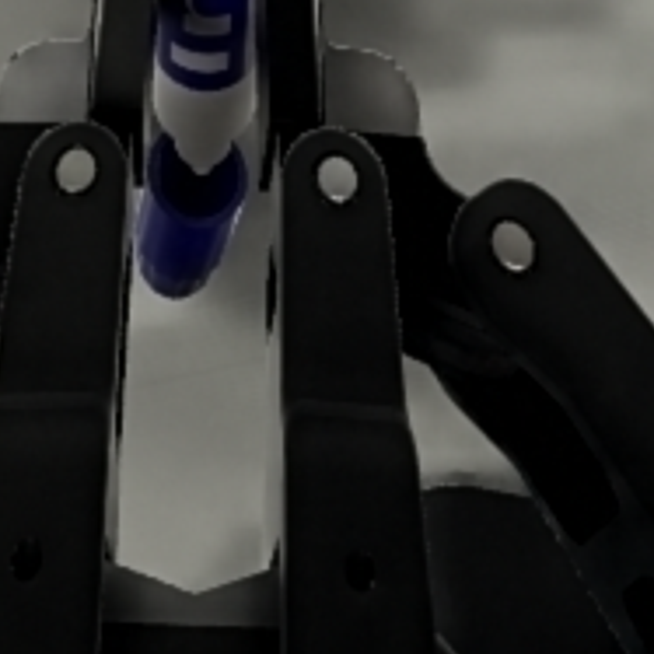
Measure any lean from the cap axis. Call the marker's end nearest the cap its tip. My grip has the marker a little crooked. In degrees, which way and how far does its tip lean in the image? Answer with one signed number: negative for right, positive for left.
-8.0°

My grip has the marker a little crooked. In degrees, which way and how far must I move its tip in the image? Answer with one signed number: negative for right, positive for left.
8.0°

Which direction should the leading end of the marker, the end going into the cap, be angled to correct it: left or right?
left

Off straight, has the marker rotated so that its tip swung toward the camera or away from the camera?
Away from the camera

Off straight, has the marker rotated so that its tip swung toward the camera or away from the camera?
Away from the camera
